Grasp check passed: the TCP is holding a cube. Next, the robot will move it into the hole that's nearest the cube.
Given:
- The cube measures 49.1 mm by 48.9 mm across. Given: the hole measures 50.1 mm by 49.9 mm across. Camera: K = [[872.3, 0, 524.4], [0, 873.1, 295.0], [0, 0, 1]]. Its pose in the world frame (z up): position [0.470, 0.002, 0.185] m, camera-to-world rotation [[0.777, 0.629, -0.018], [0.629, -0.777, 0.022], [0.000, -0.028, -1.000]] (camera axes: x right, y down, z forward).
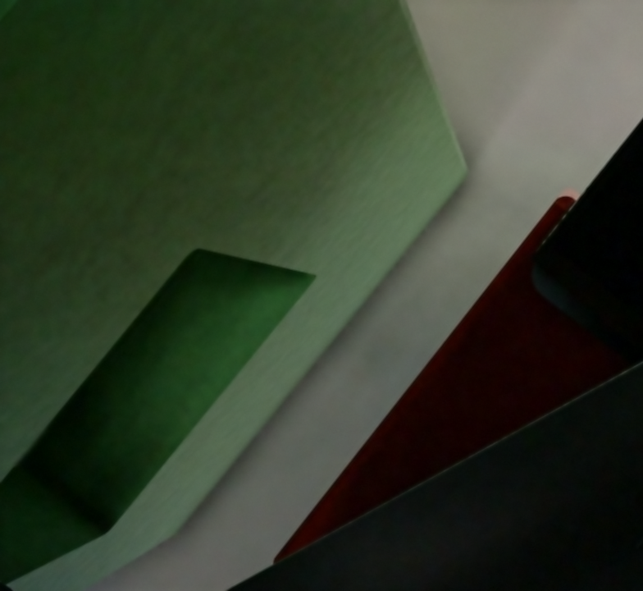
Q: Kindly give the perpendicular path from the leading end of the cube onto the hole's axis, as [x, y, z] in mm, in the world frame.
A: [0.0, -30.9, 2.1]
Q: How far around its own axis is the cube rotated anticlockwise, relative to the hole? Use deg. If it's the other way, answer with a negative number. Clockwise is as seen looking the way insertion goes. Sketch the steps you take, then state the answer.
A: Across its leading end, its midline runs from (330, 486) to (565, 186)
Matched to the hole, that would run from (322, 496) to (564, 188)
So it's rolled about 10° anticlockwise
=> 10
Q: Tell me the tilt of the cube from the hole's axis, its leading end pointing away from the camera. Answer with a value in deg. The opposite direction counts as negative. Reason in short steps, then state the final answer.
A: Leading end at (444, 341)
10 mm back along its center line: (507, 390)
If it were straight, that would be at (506, 392)
The difference has a component of 0.6 px further from the camera
At about 1.15 px/mm, that's 0.6 / 1.15 = 0.5 mm
Its tail end leans asin(0.5 / 10) = 3° that way, so its leading end points nearer to the camera
=> -3
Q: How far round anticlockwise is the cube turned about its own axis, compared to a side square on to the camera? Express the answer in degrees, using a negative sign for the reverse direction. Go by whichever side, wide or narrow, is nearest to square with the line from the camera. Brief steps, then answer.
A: Across its leading end, its midline runs from (330, 486) to (565, 186)
Square to the camera, that would run from (320, 499) to (562, 190)
So it's rolled about 14° anticlockwise
=> 14
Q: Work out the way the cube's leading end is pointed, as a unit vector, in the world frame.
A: [-1.00, -0.02, 0.06]
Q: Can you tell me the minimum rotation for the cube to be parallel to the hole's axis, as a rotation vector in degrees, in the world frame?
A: [0, -3, -1]
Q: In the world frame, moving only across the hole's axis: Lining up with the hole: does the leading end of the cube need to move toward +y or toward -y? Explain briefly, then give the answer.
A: Move toward the bottom of the picture ≈ 30.6 mm, along [0.00, -0.98, 0.22]
Move further from the camera ≈ 4.5 mm, along [0.00, -0.22, -0.98]
y: 30.6 × -0.98 + 4.5 × -0.22 = -31.0 mm
=> -y
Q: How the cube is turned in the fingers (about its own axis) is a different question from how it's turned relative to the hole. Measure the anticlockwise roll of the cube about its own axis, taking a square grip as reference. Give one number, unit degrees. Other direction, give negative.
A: -6
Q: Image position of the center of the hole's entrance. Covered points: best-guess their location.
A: (141, 422)
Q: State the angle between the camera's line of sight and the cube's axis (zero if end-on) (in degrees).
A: 90
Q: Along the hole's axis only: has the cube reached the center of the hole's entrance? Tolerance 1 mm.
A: no
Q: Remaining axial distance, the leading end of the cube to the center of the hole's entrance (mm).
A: 22.5 mm
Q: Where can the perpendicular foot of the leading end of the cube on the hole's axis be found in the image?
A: (283, 539)
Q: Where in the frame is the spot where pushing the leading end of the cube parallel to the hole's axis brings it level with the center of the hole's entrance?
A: (305, 228)
